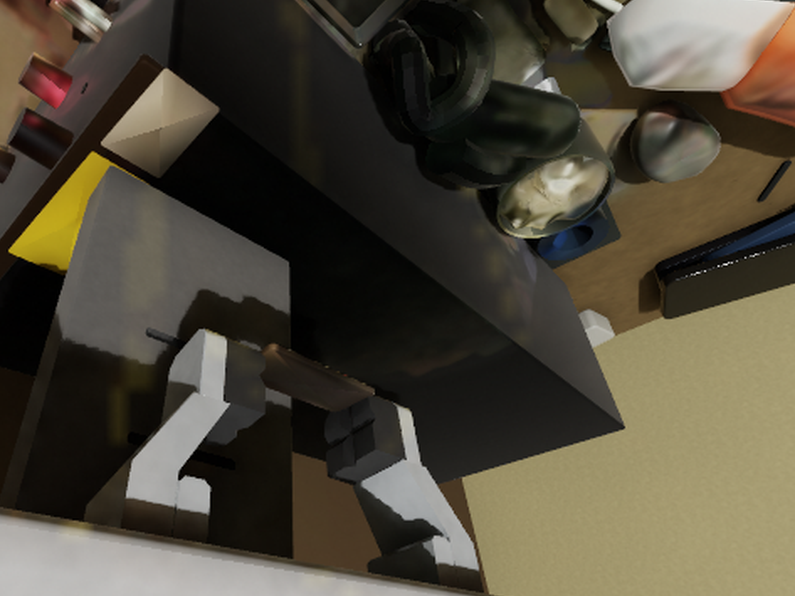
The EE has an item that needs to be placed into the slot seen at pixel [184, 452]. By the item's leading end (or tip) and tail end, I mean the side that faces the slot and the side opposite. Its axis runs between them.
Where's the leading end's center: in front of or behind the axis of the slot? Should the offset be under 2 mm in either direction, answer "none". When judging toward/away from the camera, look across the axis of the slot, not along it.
behind

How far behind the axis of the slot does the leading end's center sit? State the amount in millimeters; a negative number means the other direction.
13

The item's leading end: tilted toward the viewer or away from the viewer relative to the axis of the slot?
away

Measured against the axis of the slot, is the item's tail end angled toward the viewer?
yes
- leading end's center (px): (285, 392)
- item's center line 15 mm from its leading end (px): (324, 370)
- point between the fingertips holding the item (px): (297, 379)
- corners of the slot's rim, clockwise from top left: (128, 430), (235, 460), (235, 470), (126, 442)
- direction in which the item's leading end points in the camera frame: [-0.60, 0.39, 0.69]
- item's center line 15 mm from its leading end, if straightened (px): (326, 367)
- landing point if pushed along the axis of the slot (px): (218, 434)
